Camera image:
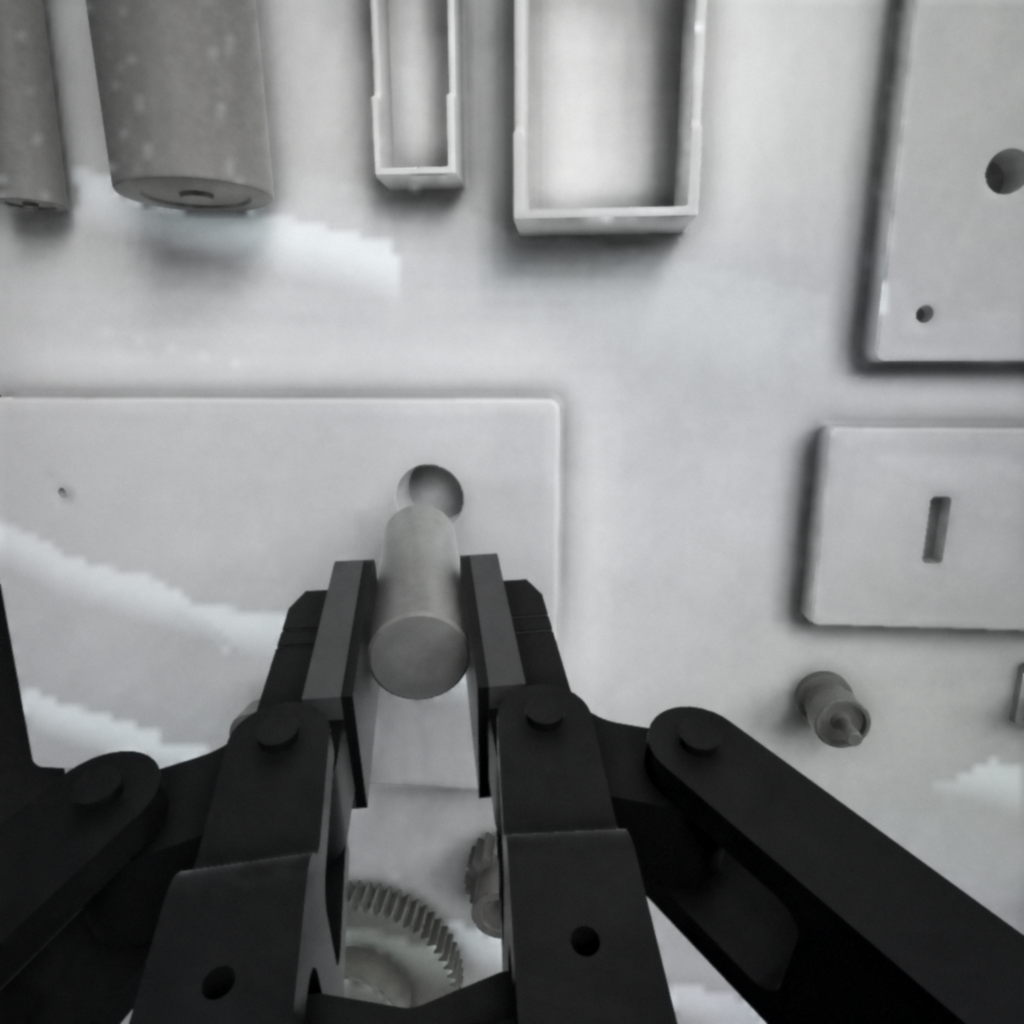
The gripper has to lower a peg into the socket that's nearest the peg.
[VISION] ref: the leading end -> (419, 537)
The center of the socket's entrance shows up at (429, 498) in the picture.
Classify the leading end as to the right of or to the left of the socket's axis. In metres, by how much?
Right, 0.001 m

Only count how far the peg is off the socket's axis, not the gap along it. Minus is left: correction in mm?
-1 mm

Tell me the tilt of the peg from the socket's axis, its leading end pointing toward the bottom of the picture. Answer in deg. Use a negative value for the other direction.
-7

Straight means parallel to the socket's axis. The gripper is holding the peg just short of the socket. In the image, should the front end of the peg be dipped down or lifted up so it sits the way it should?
down

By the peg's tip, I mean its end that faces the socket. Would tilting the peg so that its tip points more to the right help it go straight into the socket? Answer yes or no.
yes

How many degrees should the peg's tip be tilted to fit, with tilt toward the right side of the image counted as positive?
12°

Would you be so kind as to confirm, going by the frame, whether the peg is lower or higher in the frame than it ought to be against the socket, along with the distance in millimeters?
Lower, 6 mm

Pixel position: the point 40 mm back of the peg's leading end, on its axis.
(419, 627)

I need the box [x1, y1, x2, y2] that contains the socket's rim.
[395, 465, 463, 531]

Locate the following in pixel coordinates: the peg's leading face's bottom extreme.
(420, 570)

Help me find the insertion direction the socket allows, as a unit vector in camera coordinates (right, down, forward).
[0.09, -0.22, 0.97]

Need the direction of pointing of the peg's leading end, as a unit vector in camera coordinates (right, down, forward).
[-0.13, -0.35, 0.93]

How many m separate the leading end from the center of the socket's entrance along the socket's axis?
0.016 m

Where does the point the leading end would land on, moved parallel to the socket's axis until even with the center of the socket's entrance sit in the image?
(433, 521)

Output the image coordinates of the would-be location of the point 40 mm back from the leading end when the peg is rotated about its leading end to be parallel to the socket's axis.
(367, 599)

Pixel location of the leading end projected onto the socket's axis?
(414, 512)
